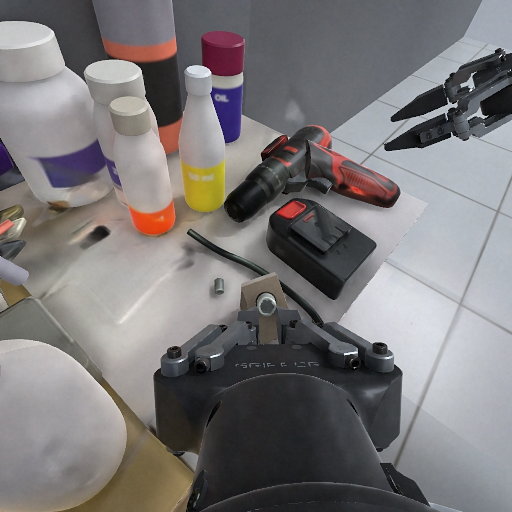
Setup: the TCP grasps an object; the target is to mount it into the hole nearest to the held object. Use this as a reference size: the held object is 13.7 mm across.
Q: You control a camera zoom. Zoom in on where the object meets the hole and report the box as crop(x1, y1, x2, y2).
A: crop(220, 250, 320, 350)
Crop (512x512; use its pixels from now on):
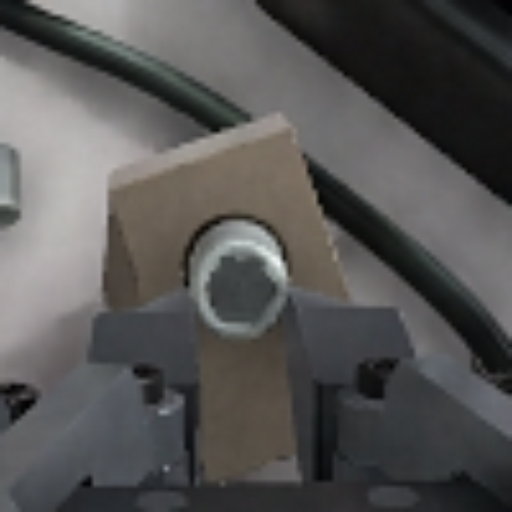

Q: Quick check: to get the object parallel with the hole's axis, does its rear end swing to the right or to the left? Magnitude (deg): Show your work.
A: Leading end at (236, 266)
10 mm back along its center line: (238, 280)
If it were straight, that would be at (239, 277)
The difference has a component of 1.4 px to the left
At about 6.96 px/mm, that's 1.4 / 6.96 = 0.2 mm
Its rear end leans asin(0.2 / 10) = 1° that way, so its leading end points to the right
Answer: right, 1°

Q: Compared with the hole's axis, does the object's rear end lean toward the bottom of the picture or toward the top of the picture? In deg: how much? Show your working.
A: Leading end at (236, 266)
10 mm back along its center line: (238, 280)
If it were straight, that would be at (239, 277)
The difference has a component of 2.1 px toward the bottom of the picture
At about 6.94 px/mm, that's 2.1 / 6.94 = 0.3 mm
Its rear end leans asin(0.3 / 10) = 2° that way, so its leading end points toward the top of the picture
Answer: down, 2°

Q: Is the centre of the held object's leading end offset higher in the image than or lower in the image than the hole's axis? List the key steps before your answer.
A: Leading end at (236, 266), hole at (235, 266)
Gap along the axis ≈ 8.2 mm
Pushed straight in, it lands at (233, 256)
Its miss has a component of 9.9 px toward the top of the picture
Scale that way ≈ 6.43 px/mm
Offset = 9.9 / 6.43 = 1.5 mm
Answer: higher

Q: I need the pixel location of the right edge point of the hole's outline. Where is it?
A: (290, 266)

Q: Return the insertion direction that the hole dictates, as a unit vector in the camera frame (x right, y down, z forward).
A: [-0.01, -0.03, 1.00]

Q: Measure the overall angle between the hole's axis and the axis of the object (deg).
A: 2°

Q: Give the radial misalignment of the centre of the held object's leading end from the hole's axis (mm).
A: 1.6 mm
